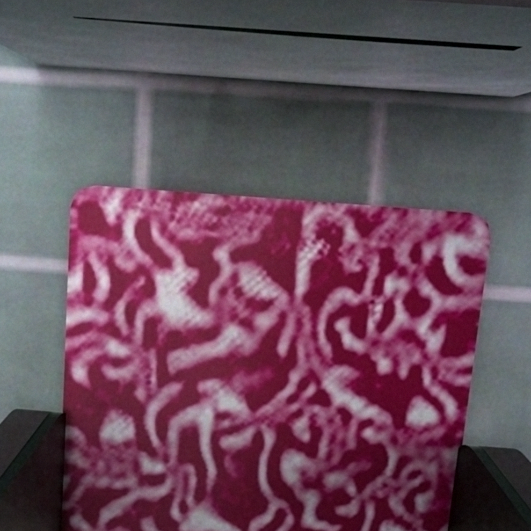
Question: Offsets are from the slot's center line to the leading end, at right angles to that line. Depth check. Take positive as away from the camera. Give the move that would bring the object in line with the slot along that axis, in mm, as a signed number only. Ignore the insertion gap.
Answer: +1.7
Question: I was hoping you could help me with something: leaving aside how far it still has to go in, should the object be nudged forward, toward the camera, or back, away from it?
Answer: back
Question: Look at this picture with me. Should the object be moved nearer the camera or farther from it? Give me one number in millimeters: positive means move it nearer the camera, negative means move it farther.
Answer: -1.7 mm
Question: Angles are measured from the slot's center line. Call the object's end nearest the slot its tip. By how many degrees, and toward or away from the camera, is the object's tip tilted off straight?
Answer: 2 degrees, away from the camera.
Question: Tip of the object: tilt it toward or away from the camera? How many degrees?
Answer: Toward, 2°
